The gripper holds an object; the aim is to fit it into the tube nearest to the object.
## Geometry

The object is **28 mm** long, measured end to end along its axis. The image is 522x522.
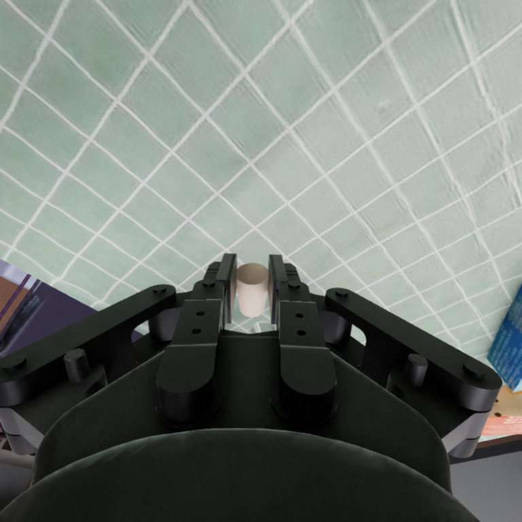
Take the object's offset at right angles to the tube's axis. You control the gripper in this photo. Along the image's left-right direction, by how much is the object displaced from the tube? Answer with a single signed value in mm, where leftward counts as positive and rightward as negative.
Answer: +2.1 mm

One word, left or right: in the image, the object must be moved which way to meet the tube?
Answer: right

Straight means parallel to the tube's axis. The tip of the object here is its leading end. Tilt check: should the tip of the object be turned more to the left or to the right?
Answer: right
